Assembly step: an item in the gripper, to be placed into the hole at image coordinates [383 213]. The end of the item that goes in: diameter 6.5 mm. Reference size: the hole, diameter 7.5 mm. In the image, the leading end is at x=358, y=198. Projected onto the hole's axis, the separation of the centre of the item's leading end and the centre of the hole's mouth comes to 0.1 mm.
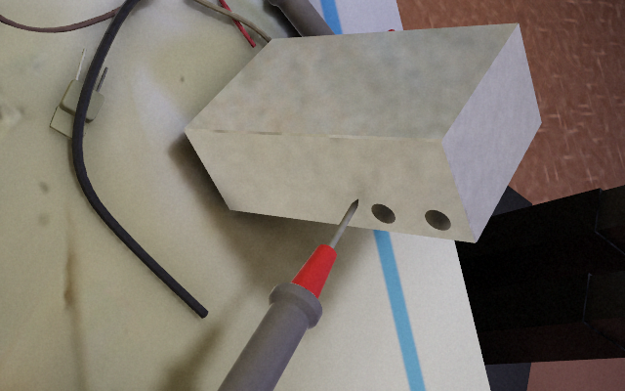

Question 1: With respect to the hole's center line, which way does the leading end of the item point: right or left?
left
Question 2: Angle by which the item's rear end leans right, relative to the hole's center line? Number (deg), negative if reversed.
3
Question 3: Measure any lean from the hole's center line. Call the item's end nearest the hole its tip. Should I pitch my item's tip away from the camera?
No.
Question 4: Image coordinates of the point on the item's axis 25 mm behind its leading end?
x=322, y=259
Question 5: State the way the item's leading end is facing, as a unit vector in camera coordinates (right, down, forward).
[0.42, -0.63, 0.66]
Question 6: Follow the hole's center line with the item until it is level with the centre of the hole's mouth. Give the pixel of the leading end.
x=358, y=198
